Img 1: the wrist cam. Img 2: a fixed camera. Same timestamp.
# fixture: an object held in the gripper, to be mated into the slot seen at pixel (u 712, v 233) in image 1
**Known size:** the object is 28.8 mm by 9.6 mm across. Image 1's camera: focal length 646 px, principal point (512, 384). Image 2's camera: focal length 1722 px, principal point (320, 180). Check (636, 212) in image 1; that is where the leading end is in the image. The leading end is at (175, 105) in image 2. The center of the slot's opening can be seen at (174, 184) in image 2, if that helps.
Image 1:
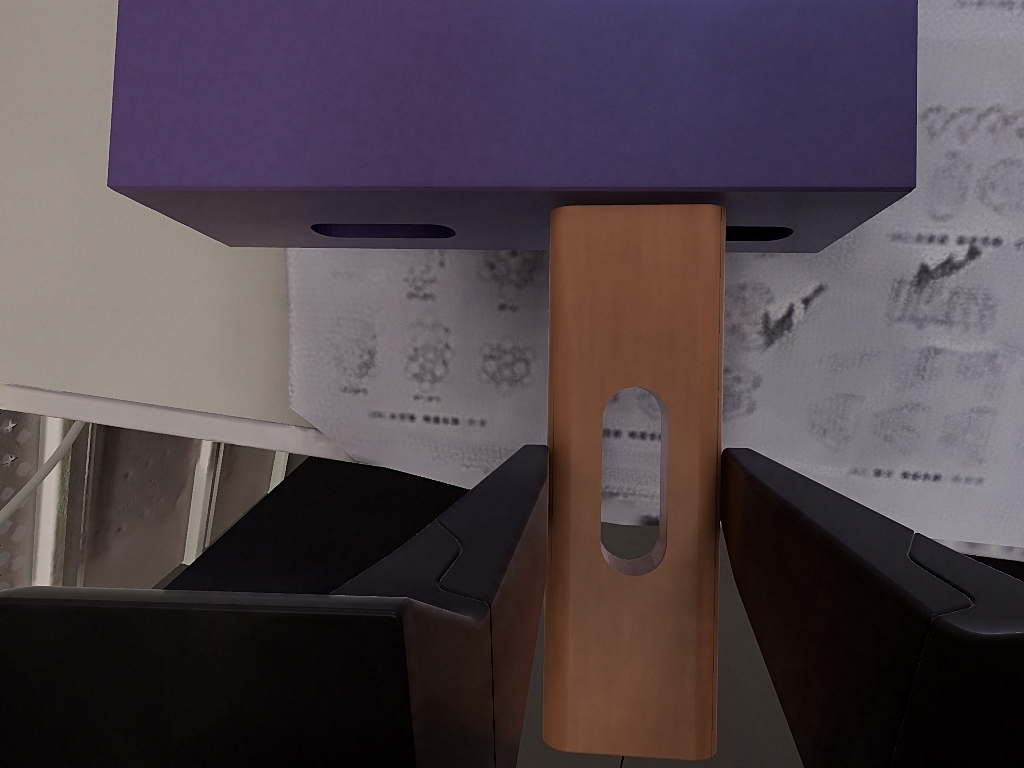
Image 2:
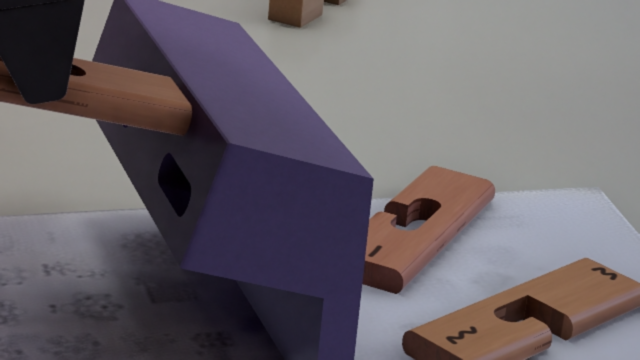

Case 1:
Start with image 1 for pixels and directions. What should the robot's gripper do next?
Swing the object's rear end 3° toward the camera, pivoting on its leading end. Move the object 13 mm right and 20 mm away from the camera. Then push it straight in.

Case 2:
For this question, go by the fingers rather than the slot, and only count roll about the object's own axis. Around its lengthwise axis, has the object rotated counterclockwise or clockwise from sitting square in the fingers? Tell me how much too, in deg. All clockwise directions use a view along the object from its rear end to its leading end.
counterclockwise, 2°
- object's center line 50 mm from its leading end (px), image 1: (631, 509)
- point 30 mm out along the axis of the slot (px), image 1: (708, 389)
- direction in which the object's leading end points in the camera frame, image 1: [0.01, -1.00, -0.01]
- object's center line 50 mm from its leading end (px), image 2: (10, 73)
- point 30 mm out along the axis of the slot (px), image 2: (76, 161)
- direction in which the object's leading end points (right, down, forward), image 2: [0.89, 0.16, 0.44]
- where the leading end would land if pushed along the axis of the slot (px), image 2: (180, 107)
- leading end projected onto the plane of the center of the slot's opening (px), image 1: (636, 203)

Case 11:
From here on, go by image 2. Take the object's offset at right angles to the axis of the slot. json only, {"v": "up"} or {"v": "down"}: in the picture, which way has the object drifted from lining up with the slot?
{"v": "up"}
